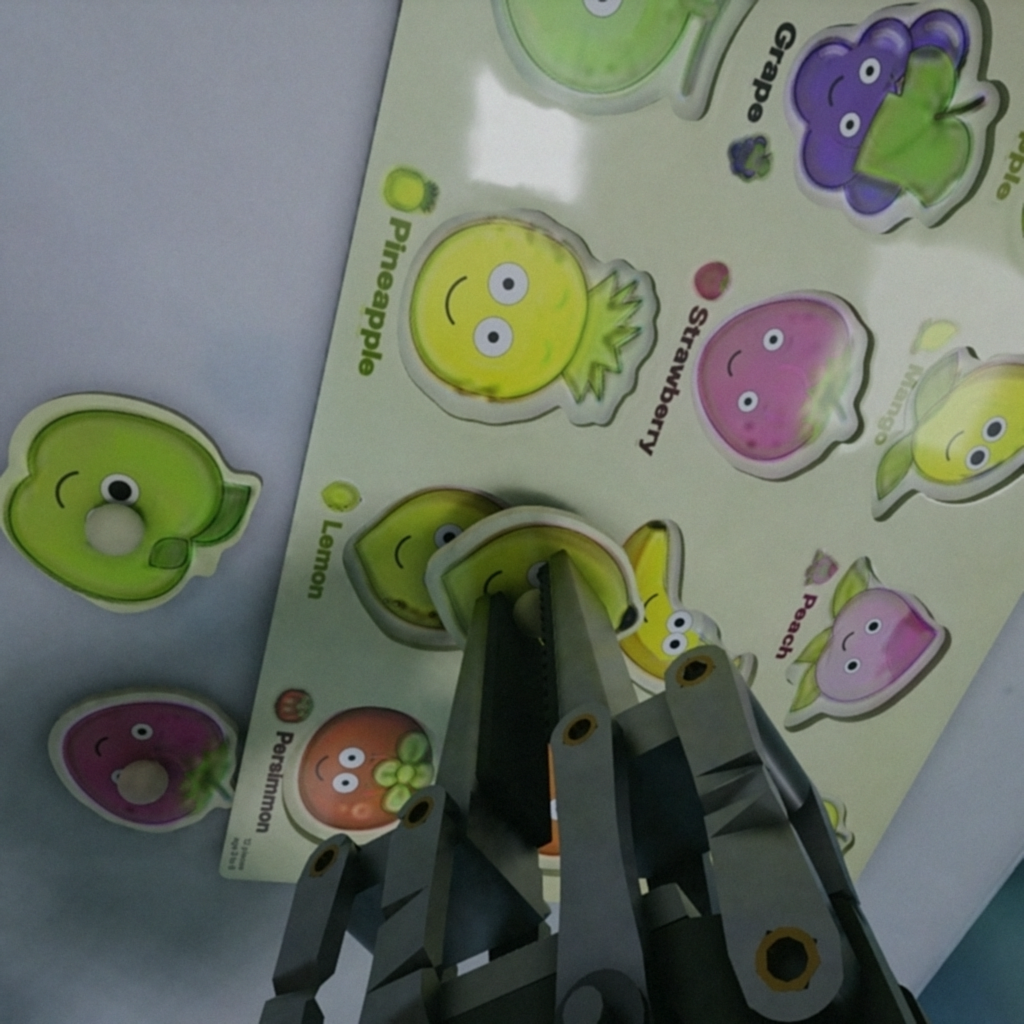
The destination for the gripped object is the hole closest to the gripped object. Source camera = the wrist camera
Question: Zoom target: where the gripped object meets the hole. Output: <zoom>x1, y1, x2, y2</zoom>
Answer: <zoom>320, 280, 840, 800</zoom>
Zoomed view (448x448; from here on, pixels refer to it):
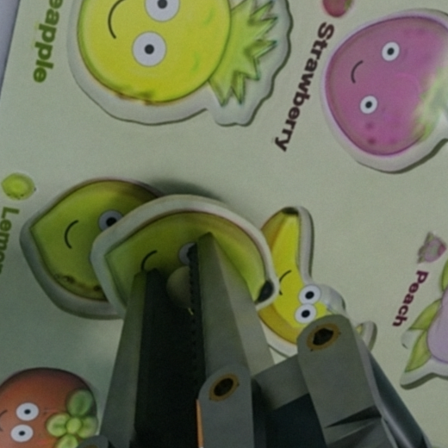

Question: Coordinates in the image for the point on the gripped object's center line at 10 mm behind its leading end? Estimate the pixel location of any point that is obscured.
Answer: (189, 288)

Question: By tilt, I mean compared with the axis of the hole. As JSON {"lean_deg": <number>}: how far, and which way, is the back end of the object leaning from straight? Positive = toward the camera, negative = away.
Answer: {"lean_deg": -3}

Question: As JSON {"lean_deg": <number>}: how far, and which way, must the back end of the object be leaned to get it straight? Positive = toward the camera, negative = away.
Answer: {"lean_deg": 3}

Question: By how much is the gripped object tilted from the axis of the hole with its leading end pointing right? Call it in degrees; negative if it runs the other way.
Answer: 8

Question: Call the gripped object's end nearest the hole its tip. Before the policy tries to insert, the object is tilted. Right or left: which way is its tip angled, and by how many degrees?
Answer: Right, 8 degrees

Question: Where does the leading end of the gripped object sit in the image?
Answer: (186, 268)

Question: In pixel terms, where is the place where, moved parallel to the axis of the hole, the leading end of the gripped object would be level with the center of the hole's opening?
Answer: (176, 244)

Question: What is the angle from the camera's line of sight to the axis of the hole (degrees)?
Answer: 28 degrees

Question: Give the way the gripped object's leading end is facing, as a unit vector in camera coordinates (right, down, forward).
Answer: [-0.04, -0.47, 0.88]

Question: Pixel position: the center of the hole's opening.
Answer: (113, 252)

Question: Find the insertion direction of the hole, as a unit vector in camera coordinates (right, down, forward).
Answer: [-0.16, -0.39, 0.91]

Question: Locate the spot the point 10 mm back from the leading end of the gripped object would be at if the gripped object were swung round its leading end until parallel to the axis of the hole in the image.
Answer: (193, 285)
